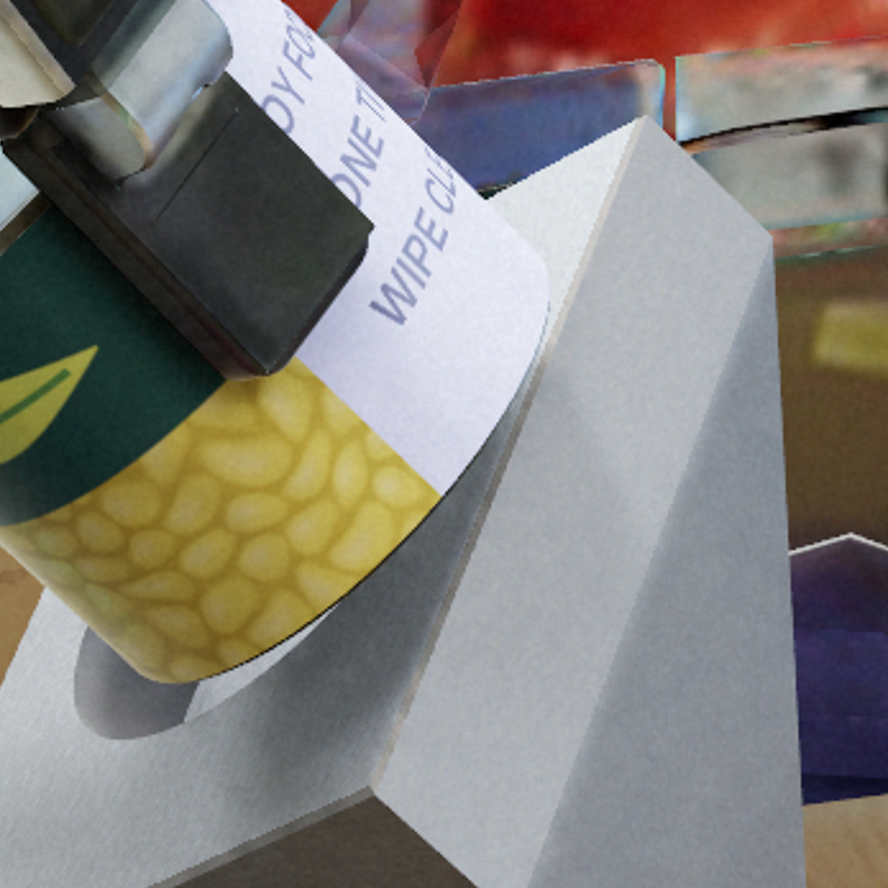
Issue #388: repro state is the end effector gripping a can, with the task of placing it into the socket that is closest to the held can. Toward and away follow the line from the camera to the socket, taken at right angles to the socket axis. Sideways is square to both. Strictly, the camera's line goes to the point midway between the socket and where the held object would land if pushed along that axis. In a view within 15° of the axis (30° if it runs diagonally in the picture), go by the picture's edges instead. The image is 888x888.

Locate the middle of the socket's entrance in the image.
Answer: (271, 521)
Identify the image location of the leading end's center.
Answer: (338, 464)
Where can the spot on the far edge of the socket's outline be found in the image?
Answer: (200, 454)
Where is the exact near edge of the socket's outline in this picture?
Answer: (348, 593)
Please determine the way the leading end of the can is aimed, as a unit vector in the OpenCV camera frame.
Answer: [0.69, 0.63, 0.37]
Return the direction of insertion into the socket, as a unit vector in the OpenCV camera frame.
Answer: [0.70, 0.61, 0.38]
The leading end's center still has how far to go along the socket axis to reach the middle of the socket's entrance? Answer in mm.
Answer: 13 mm
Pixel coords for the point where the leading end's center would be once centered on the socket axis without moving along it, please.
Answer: (193, 449)
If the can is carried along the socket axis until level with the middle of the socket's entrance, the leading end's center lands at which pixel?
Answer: (419, 538)
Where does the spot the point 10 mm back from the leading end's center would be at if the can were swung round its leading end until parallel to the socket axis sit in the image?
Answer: (275, 406)
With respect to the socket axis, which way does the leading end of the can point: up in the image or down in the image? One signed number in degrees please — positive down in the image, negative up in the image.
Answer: 1
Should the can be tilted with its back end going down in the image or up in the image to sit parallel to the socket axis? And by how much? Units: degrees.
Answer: 1° down
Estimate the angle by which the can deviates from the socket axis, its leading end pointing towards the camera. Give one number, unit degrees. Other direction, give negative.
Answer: 1
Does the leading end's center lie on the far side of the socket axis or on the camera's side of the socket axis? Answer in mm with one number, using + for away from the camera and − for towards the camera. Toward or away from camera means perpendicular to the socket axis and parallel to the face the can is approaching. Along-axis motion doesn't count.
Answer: -36
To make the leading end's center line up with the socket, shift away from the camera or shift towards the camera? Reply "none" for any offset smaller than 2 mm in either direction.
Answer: away
